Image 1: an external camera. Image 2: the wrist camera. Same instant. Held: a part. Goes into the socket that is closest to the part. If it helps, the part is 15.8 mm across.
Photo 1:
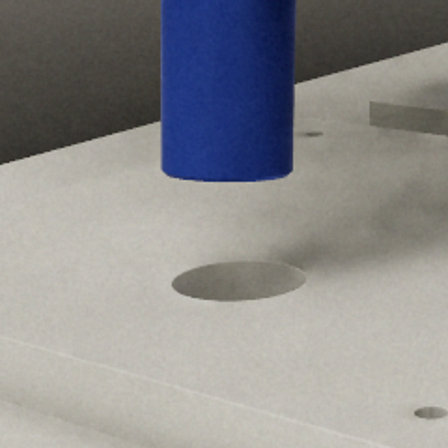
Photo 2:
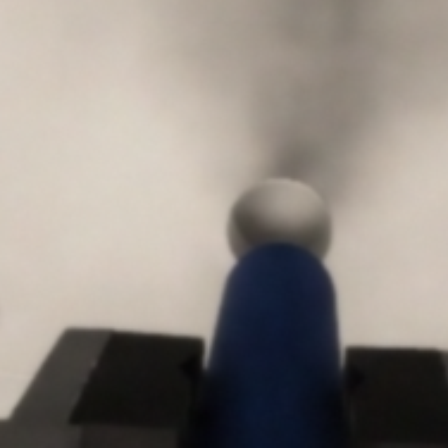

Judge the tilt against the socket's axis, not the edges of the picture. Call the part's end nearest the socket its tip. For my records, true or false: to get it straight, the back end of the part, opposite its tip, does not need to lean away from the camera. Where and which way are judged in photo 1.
True

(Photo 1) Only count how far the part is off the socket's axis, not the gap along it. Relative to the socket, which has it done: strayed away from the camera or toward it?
toward

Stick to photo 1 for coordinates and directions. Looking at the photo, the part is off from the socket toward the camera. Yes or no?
Yes

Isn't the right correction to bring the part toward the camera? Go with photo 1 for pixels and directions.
No

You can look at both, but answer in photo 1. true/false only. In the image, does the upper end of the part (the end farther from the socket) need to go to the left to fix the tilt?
true

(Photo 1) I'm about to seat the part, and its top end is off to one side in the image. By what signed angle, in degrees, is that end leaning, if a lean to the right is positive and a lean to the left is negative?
3°

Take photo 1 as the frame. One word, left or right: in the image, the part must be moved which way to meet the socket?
right
